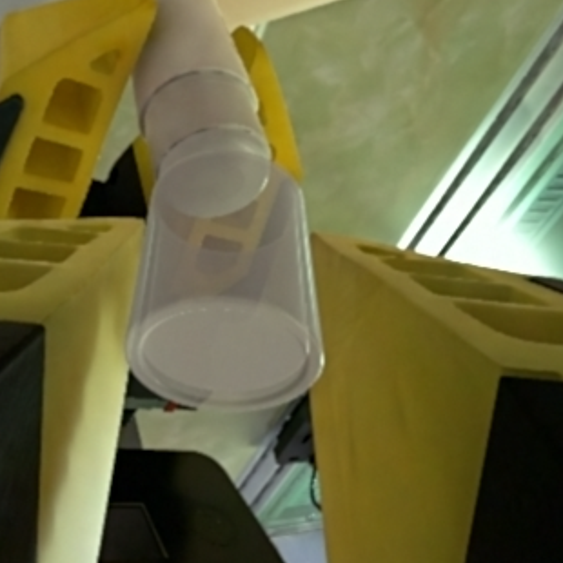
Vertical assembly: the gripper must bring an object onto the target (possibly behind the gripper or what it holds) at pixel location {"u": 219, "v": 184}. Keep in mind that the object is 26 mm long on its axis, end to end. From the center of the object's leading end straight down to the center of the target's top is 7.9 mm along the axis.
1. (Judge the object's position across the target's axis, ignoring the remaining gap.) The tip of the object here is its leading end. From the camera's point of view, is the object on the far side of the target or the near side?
The near side
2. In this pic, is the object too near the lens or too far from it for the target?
Too near
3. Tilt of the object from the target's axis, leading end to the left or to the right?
right
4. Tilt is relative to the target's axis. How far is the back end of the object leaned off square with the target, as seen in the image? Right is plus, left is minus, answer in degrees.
-15°
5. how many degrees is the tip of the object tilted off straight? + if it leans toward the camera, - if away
-6°
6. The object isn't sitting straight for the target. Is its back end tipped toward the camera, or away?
Toward
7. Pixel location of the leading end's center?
(227, 205)
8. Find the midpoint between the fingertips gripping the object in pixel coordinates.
(224, 259)
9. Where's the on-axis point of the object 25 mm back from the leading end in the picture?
(222, 352)
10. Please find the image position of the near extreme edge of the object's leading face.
(211, 148)
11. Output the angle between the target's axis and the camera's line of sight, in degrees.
50°
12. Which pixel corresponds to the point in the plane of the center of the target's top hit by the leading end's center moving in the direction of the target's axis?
(216, 170)
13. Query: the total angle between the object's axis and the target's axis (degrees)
16°
